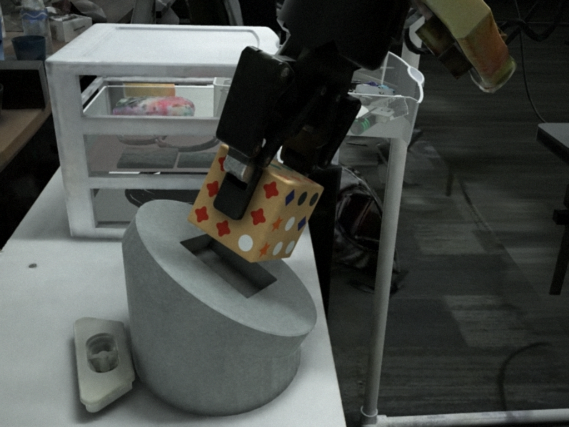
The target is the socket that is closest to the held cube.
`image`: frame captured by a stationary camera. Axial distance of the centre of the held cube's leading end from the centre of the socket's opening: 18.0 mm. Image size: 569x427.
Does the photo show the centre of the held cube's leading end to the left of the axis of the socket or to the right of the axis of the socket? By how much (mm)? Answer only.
left, 3.7 mm
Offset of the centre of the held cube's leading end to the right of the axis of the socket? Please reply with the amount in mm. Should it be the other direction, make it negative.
-3.7
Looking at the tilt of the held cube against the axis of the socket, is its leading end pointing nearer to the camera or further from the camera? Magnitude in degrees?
nearer, 4.3°
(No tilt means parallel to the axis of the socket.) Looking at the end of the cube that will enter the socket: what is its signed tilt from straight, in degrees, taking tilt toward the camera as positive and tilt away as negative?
4.3°
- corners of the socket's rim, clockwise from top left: (178, 242), (217, 230), (278, 279), (247, 299)
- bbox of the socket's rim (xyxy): [178, 230, 278, 299]
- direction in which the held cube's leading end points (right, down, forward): [-0.43, 0.88, 0.21]
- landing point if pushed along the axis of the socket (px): (226, 259)
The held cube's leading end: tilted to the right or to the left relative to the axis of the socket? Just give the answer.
right
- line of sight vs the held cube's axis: 74.1°
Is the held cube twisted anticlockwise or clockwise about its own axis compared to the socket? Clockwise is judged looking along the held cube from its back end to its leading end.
clockwise
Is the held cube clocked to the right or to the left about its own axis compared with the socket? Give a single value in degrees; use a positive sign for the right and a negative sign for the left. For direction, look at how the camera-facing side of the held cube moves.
-9.6
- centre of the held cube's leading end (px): (239, 240)
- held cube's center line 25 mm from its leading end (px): (254, 208)
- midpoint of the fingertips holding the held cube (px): (247, 219)
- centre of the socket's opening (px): (230, 262)
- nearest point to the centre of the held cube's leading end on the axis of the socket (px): (244, 242)
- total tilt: 9.3°
